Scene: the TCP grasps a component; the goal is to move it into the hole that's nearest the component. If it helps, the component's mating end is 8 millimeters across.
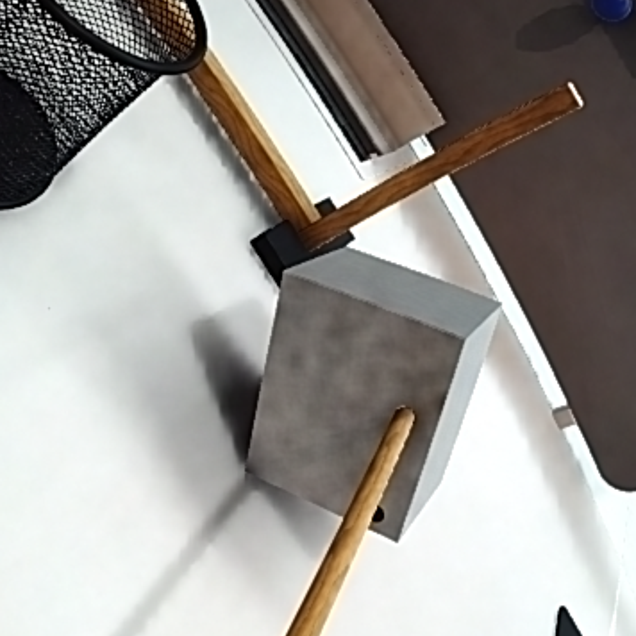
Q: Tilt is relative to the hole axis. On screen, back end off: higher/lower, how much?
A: Lower, 4°
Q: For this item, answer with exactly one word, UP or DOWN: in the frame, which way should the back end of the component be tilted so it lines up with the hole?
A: UP
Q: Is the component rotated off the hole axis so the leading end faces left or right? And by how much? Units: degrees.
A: left, 9°
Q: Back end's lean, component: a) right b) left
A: a
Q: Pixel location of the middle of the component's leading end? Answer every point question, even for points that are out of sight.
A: x=404, y=415
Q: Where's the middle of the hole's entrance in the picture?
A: x=405, y=416
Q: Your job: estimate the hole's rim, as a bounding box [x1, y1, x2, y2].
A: [394, 406, 415, 427]
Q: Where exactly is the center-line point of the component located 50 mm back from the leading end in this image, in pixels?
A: x=375, y=479
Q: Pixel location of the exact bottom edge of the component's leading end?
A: x=404, y=424
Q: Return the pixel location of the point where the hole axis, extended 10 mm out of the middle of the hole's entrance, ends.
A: x=396, y=426
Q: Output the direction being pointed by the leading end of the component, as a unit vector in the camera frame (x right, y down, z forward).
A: [0.32, -0.52, 0.79]
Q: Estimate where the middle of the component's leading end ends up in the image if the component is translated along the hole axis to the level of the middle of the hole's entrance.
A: x=406, y=413
